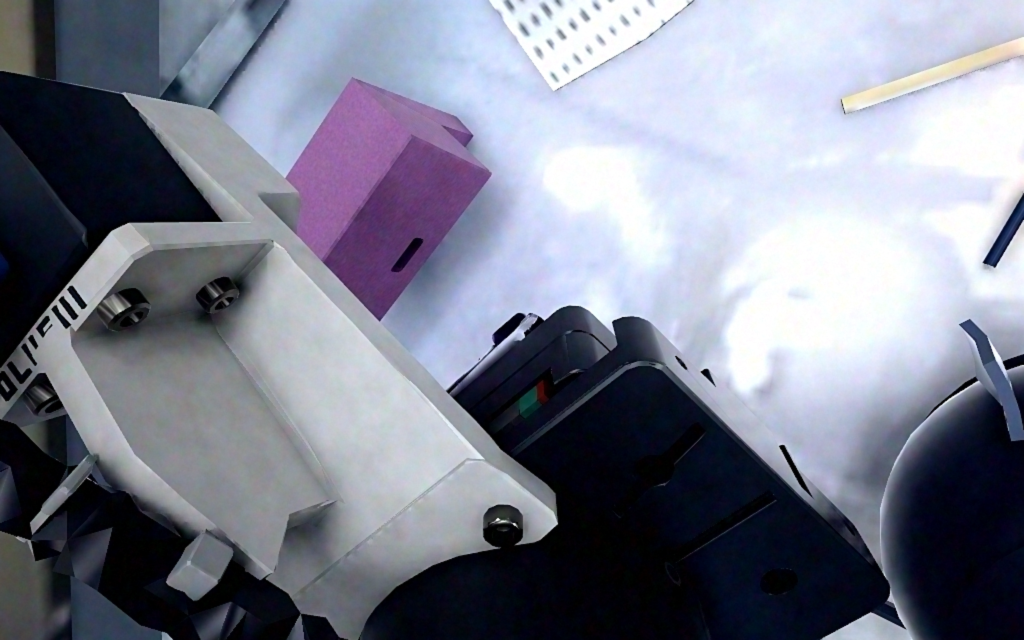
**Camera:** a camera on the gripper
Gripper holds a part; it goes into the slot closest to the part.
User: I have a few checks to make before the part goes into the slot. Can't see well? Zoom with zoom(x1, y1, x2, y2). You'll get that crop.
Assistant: zoom(320, 110, 570, 360)
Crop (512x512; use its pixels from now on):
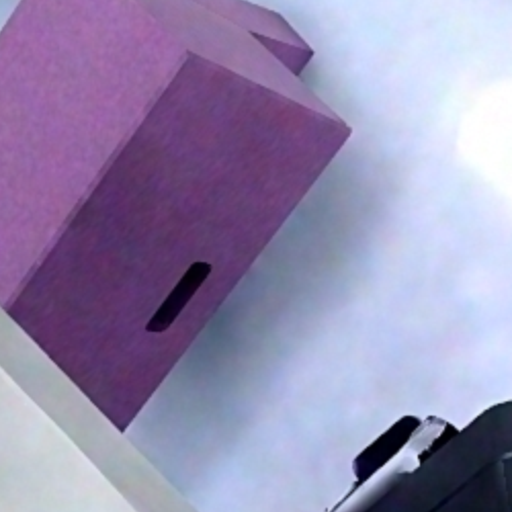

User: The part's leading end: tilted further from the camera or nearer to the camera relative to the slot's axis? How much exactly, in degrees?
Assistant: Nearer, 2 degrees

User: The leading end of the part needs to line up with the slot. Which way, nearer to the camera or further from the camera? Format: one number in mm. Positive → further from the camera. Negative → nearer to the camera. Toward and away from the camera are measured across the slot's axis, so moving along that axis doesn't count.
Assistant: 8.8

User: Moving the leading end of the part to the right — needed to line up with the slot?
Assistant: No

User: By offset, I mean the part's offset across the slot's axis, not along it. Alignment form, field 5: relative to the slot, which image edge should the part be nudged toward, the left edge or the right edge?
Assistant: Left edge

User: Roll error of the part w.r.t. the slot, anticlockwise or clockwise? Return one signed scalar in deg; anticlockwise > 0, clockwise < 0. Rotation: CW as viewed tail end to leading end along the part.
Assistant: -1

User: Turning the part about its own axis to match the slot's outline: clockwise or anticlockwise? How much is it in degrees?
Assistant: Anticlockwise, 1 degree

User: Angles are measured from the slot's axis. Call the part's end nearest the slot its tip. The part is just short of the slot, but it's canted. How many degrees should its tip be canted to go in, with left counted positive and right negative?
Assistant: +9°

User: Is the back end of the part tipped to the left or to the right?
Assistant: left
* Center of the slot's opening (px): (179, 297)
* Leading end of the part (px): (382, 437)
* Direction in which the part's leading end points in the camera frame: [-0.54, -0.78, 0.31]
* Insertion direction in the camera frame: [-0.65, -0.67, 0.35]
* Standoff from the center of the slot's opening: 44.7 mm
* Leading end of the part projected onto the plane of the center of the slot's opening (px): (195, 242)
